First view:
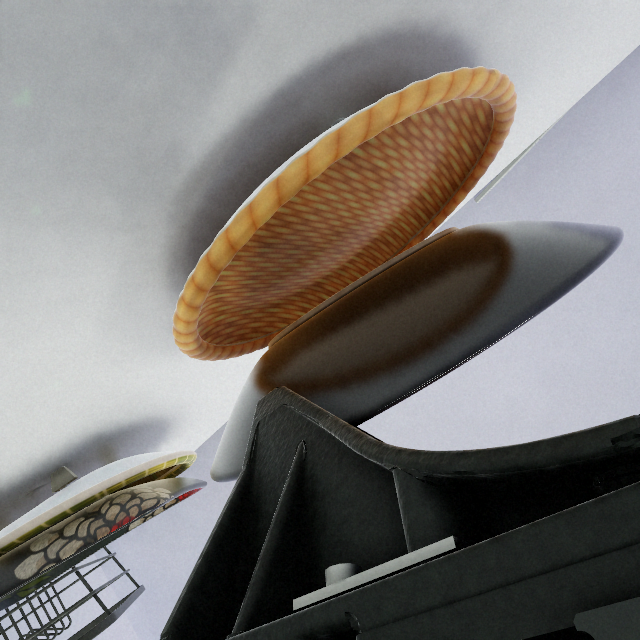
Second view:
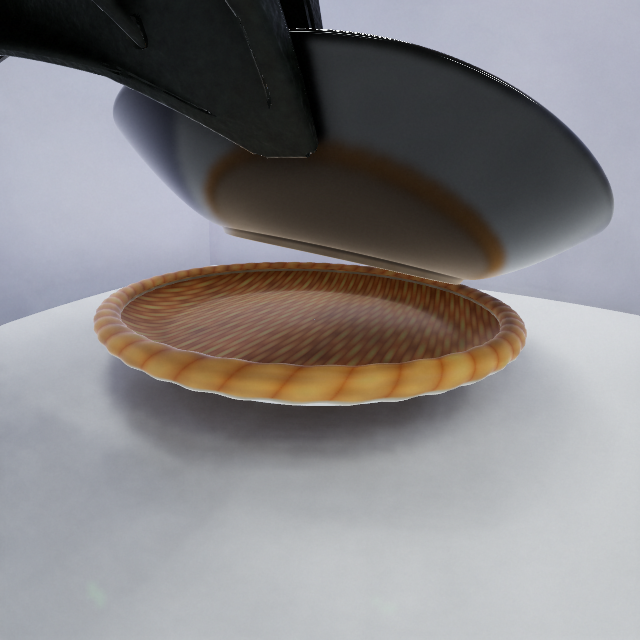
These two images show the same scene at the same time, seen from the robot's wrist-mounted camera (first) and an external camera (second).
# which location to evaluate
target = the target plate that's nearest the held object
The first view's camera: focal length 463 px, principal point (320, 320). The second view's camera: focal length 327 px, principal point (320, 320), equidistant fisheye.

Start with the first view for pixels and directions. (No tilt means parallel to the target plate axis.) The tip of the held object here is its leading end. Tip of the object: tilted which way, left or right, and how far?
5° to the right
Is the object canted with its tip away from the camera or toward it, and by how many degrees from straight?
Tip toward the camera, 8°
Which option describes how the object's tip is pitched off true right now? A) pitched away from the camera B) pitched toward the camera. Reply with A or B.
B
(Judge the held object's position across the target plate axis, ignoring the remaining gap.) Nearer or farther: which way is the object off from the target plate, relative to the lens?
Farther
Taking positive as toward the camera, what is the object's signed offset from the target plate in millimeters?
-9.3 mm
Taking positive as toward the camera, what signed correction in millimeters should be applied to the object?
+9.3 mm
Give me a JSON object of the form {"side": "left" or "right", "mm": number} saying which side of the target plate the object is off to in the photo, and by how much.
{"side": "left", "mm": 8.5}
